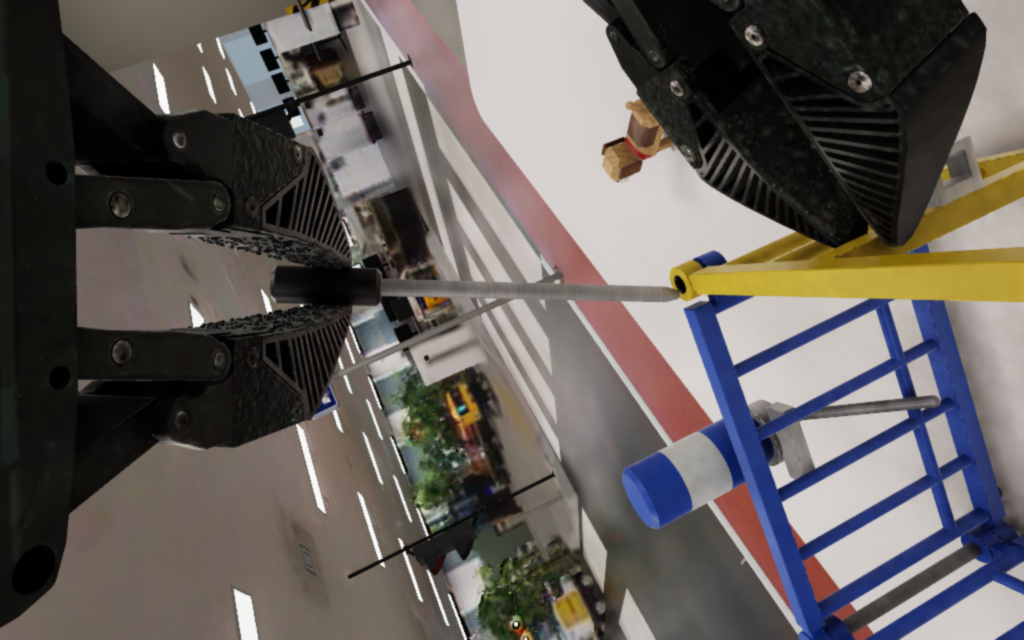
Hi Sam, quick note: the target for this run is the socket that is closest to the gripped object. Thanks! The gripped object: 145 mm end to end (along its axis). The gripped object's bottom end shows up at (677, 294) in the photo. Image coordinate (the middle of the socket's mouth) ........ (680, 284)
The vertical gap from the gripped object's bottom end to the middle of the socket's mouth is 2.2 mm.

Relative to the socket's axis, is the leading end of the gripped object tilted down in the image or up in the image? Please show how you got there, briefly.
Leading end at (677, 294)
50 mm back along its center line: (550, 291)
If it were straight, that would be at (561, 348)
The difference has a component of 55.7 px up in the image
At about 2.75 px/mm, that's 55.7 / 2.75 = 20.3 mm
Its back end leans asin(20.3 / 50) = 24° that way, so its leading end points down in the image
Final answer: Down
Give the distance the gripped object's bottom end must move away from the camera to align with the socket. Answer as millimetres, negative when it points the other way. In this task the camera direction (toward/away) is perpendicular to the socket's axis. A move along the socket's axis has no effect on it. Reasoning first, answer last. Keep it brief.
Leading end at (677, 294), socket at (680, 284)
Gap along the axis ≈ 2.2 mm
Pushed straight in, it lands at (682, 292)
Its miss has a component of 0.8 px away from the camera
Scale that way ≈ 1.2 px/mm
Offset = 0.8 / 1.2 = 0.7 mm
Final answer: -0.7
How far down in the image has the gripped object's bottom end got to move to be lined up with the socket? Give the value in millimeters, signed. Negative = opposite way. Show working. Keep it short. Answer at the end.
Leading end at (677, 294), socket at (680, 284)
Gap along the axis ≈ 2.2 mm
Pushed straight in, it lands at (682, 292)
Its miss has a component of 8.3 px down in the image
Scale that way ≈ 2.64 px/mm
Offset = 8.3 / 2.64 = 3.1 mm
Final answer: -3.1
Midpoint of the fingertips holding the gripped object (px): (333, 286)
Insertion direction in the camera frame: [0.90, -0.40, 0.18]
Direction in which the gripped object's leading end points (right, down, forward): [0.98, 0.01, 0.20]
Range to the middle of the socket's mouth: 23.5 cm
